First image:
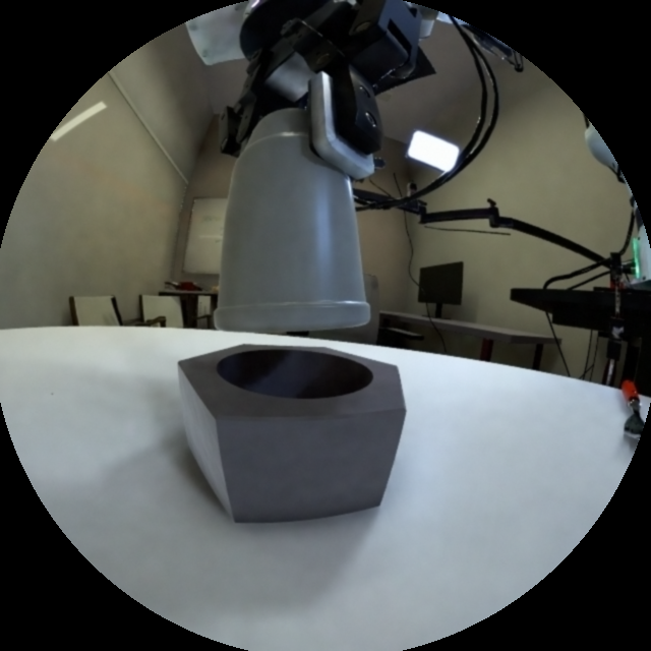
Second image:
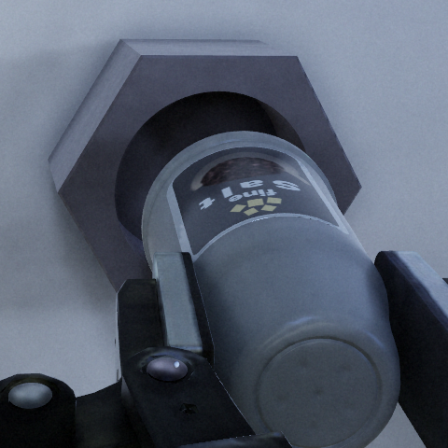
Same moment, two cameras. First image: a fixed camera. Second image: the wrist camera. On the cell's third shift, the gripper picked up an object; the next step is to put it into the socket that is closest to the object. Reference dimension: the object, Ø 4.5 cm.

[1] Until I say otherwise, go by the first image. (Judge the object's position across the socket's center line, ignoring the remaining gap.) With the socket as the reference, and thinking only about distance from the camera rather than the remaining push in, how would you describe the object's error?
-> Closer to the camera than the target

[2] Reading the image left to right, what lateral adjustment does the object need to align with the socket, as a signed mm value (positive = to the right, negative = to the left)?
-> +1.5 mm

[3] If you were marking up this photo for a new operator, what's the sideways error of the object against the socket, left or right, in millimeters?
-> Left, 1.5 mm

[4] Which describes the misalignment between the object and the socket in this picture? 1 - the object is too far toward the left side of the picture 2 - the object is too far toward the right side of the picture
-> 1

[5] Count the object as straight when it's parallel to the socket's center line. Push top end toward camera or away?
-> toward

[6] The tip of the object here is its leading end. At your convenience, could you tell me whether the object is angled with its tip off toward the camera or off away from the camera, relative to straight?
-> Toward

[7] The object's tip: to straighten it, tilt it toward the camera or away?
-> Away, by 3.0°.

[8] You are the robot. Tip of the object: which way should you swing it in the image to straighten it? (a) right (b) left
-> b

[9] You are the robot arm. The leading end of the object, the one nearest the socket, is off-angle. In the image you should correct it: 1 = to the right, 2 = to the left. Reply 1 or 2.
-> 2
